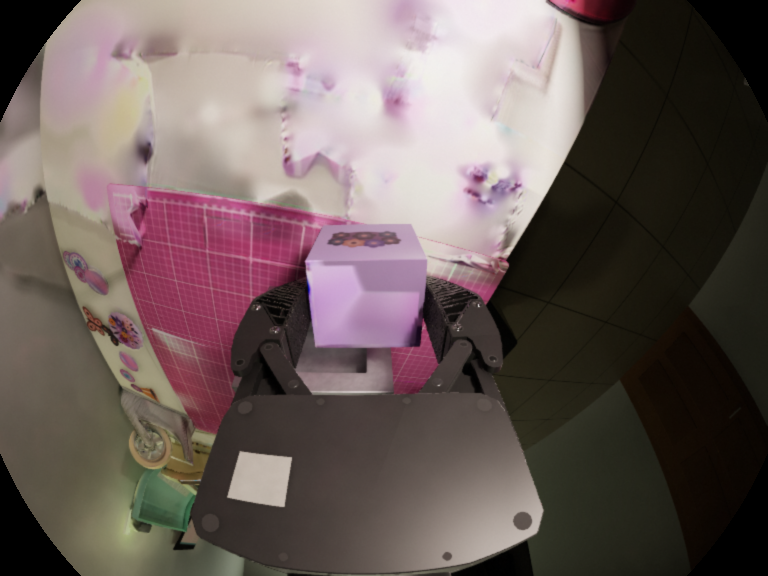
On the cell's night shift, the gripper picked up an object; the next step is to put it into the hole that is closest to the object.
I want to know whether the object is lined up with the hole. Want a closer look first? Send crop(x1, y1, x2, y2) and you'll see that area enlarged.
crop(210, 170, 580, 540)
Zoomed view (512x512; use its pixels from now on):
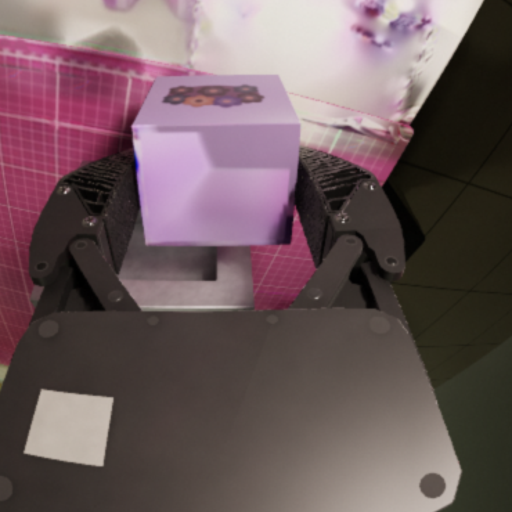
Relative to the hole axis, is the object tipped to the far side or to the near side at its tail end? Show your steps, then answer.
If it were straight, the object would be seen about 46° from end-on
It's seen about 54° from end-on
Its tail end leans 54 - 46 = 8° to the far side, so its leading end points to the near side
=> Far side
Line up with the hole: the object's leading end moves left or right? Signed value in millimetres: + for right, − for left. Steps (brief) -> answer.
Leading end at [218, 206], hole at [156, 233]
Gap along the axis ≈ 31.9 mm
Pushed straight in, it lands at [219, 246]
Its miss has a component of 60.9 px right
Scale that way ≈ 1.7 px/mm
Offset = 60.9 / 1.7 = 35.8 mm
=> -35.8
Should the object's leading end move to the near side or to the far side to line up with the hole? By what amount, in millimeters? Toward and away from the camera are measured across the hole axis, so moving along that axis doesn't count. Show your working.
Leading end at [218, 206], hole at [156, 233]
Gap along the axis ≈ 31.9 mm
Pushed straight in, it lands at [219, 246]
Its miss has a component of 19.5 px to the near side
Scale that way ≈ 1.28 px/mm
Offset = 19.5 / 1.28 = 15.2 mm
=> Far side, 15.2 mm
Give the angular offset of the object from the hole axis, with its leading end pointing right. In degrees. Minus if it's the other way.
-1
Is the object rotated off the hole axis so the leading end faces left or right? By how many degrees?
Left, 1°
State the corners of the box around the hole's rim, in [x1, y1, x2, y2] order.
[87, 194, 217, 280]
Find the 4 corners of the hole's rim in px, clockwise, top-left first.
[110, 194], [217, 194], [216, 280], [87, 278]
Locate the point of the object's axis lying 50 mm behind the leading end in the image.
[215, 117]
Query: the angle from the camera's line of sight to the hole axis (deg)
43°
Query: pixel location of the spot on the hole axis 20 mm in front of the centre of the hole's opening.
[152, 209]
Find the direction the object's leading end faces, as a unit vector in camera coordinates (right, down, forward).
[-0.01, 0.87, 0.49]
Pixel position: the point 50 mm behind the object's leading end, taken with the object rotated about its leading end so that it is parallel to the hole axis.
[216, 125]
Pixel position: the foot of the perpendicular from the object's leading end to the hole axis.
[149, 194]
